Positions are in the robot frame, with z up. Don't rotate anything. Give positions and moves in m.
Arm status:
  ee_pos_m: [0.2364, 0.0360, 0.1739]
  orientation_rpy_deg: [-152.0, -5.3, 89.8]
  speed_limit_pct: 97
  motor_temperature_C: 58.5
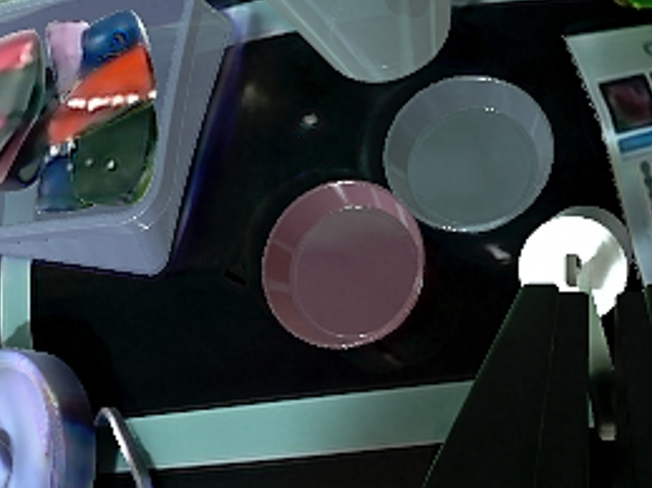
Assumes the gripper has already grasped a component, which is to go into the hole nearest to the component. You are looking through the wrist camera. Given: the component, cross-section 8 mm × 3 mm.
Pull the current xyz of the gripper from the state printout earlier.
[0.2364, 0.0360, 0.1739]
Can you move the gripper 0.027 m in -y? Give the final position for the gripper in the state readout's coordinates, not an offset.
[0.2364, 0.0090, 0.1739]
